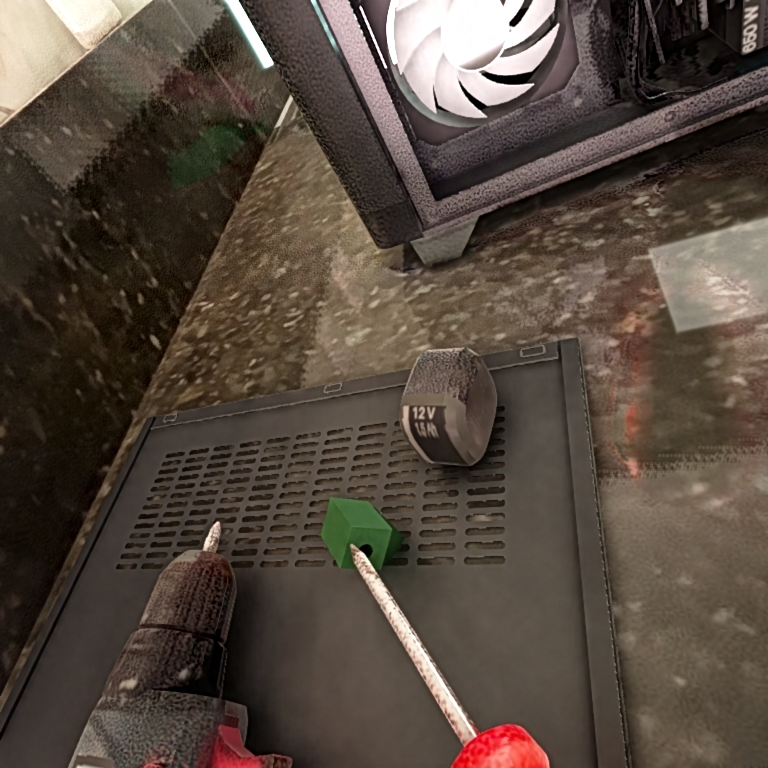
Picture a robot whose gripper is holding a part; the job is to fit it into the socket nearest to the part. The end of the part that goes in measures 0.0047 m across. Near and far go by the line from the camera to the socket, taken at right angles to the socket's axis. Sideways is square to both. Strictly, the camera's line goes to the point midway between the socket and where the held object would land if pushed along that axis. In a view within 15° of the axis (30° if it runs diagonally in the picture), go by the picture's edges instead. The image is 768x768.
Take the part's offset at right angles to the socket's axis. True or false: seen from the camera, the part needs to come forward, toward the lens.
False
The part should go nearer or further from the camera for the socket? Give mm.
Further, 9.3 mm.
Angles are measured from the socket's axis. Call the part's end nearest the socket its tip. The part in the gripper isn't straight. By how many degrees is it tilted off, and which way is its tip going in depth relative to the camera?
4°, tip toward the camera
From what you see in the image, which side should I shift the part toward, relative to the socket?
The right
